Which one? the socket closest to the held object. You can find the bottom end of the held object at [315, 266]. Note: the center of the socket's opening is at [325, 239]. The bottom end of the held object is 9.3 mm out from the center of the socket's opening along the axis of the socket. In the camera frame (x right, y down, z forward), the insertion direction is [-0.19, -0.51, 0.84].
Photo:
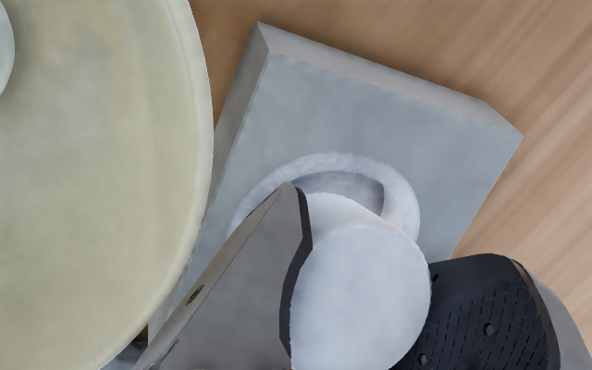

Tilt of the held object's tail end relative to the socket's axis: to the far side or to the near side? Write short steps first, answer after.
Leading end at [315, 266]
20 mm back along its center line: [347, 300]
If it were straight, that would be at [336, 326]
The difference has a component of 16.3 px to the near side
At about 3.4 px/mm, that's 16.3 / 3.4 = 4.8 mm
Its tail end leans asin(4.8 / 20) = 14° that way, so its leading end points to the far side
=> Near side
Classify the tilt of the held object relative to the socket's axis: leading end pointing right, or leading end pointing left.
Left
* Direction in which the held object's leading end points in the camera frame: [-0.31, -0.23, 0.92]
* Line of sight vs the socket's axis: 39 deg
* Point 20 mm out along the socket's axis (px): [346, 291]
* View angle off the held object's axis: 29 deg
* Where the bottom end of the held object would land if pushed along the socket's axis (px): [307, 243]
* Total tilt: 18 deg
